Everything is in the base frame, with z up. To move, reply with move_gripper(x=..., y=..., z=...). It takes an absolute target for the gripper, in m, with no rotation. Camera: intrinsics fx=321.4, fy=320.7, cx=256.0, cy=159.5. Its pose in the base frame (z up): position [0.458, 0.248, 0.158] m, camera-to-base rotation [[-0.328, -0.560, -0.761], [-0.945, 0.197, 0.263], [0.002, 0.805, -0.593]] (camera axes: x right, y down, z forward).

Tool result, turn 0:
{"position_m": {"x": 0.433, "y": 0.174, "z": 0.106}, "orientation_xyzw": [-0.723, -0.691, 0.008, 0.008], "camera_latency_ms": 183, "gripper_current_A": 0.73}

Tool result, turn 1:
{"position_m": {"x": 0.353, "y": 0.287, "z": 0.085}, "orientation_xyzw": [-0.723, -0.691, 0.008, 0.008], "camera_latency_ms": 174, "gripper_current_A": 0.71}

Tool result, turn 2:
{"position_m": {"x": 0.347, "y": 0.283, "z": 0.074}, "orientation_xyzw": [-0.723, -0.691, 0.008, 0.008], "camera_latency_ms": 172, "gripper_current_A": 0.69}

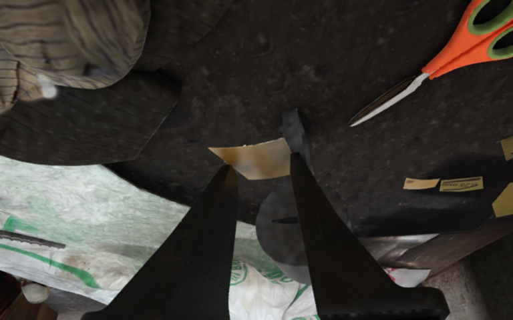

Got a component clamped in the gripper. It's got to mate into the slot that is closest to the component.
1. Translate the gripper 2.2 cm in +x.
move_gripper(x=0.369, y=0.283, z=0.074)

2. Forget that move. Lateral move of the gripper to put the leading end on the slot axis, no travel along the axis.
move_gripper(x=0.347, y=0.276, z=0.089)
